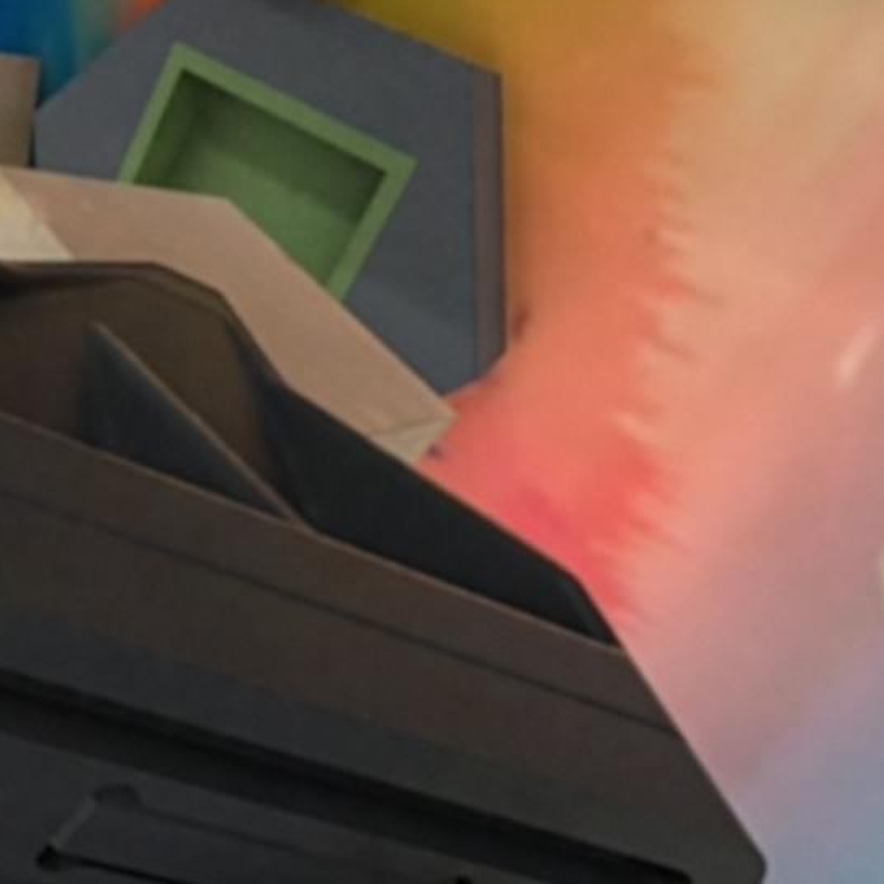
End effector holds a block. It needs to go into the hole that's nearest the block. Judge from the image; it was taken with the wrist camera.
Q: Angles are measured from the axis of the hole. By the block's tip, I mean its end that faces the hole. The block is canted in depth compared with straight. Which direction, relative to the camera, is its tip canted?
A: Toward the camera
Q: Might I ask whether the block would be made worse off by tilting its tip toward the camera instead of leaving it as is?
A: Yes
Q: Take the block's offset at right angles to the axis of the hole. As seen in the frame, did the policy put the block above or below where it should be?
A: Below
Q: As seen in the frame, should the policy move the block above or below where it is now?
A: Above
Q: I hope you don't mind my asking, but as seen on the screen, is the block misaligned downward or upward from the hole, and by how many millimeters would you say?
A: Downward, 39.1 mm
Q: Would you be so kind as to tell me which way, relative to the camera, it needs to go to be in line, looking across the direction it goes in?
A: Away from the camera
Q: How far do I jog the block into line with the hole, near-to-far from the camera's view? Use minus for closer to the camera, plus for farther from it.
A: +14.8 mm
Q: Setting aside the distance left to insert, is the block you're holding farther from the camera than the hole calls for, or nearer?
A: Nearer
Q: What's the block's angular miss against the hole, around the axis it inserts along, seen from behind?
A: 9 degrees clockwise
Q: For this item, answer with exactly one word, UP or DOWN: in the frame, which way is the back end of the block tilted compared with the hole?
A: UP
